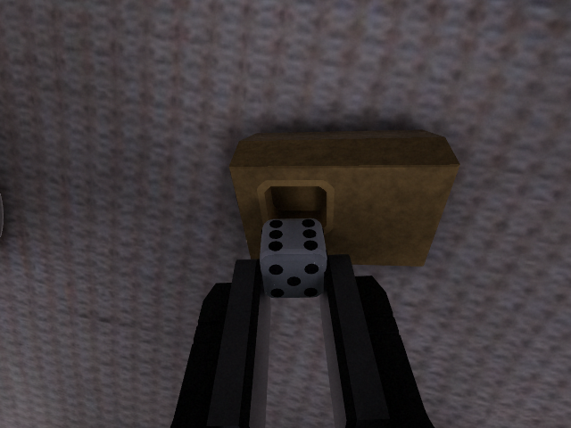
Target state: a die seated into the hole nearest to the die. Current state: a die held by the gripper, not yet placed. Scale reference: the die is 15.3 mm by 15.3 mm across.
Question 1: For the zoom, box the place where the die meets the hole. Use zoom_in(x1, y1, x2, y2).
zoom_in(210, 130, 400, 320)
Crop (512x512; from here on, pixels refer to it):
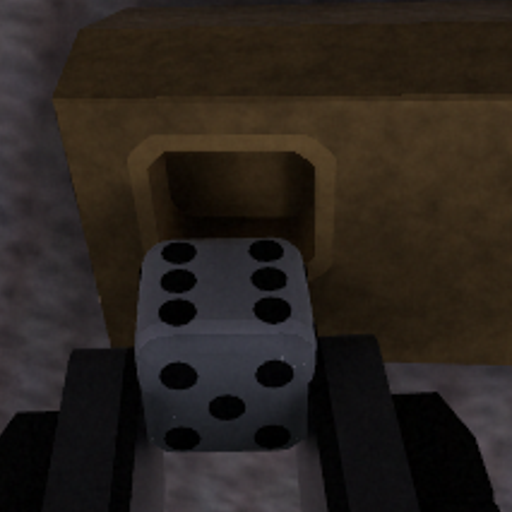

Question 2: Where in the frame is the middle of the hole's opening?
x=233, y=214

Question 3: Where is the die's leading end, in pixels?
x=222, y=288

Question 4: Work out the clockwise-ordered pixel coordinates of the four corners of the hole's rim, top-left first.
x=144, y=150, x=316, y=150, x=314, y=272, x=162, y=269

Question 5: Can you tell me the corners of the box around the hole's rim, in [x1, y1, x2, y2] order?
[144, 150, 316, 272]

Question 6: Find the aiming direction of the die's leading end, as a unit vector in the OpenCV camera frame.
[-0.01, -0.60, 0.80]

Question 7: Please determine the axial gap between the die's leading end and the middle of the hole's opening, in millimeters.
11 mm

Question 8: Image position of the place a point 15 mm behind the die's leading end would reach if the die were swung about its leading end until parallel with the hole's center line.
x=208, y=416

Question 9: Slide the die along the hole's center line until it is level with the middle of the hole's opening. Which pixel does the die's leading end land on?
x=230, y=214

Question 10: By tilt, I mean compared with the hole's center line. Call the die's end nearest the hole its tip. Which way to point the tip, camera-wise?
Toward the camera.

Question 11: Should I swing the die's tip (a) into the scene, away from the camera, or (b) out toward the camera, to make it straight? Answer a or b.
b

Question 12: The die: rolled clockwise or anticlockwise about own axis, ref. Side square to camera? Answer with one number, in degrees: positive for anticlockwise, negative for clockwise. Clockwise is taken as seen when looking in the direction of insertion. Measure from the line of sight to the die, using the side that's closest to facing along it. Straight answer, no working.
-1

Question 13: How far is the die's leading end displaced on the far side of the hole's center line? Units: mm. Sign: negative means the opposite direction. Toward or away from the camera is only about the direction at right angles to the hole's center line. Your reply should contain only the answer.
0

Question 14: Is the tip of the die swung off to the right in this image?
No.

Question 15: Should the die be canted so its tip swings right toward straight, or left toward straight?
Right

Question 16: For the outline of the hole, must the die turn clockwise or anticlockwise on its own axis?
Anticlockwise
